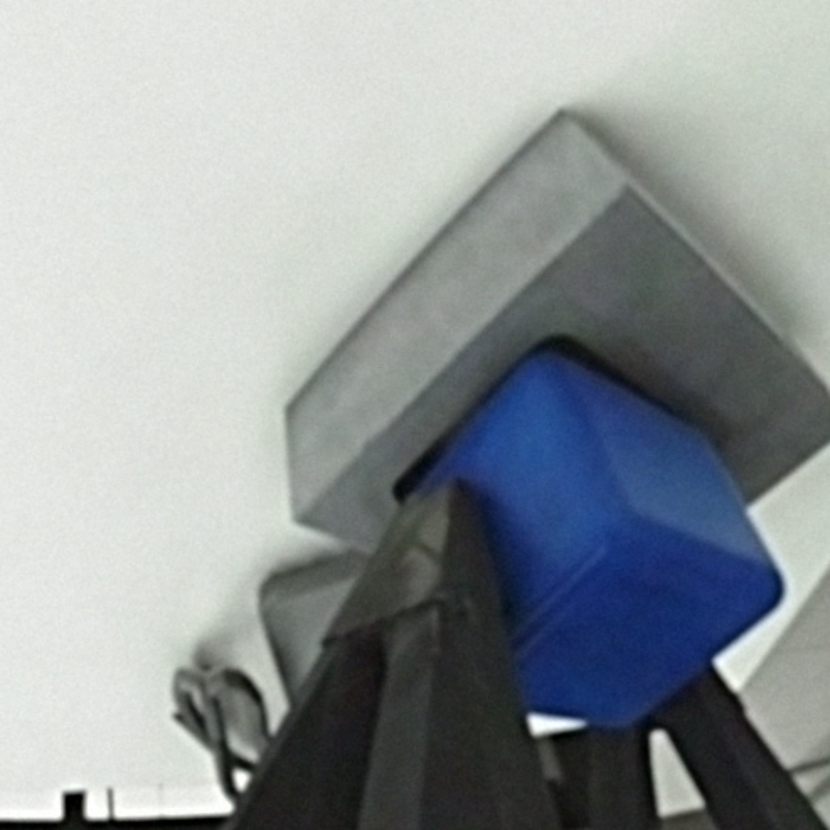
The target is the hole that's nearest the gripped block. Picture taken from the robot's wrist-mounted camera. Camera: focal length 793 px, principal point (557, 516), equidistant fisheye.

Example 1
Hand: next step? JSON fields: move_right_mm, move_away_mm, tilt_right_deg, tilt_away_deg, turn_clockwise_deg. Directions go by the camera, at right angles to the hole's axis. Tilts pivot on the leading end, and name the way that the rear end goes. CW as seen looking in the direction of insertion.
{"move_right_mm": 0.1, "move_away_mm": 0.3, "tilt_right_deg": 0, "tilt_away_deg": 1, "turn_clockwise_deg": 6}
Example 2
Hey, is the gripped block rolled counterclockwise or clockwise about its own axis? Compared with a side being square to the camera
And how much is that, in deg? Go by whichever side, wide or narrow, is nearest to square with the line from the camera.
counterclockwise, 35°
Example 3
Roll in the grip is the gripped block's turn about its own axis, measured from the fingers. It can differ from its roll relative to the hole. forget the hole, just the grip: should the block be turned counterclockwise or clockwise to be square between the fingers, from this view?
clockwise
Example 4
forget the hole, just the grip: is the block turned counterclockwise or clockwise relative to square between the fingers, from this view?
counterclockwise
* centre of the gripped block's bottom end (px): (550, 466)
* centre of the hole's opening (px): (550, 463)
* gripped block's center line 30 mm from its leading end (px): (605, 605)
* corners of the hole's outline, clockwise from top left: (381, 495), (556, 324), (705, 436), (546, 566)
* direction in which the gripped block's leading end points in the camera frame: [-0.27, -0.73, 0.63]
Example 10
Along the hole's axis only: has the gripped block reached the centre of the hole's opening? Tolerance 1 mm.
yes
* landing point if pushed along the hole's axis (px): (549, 463)
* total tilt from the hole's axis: 1°
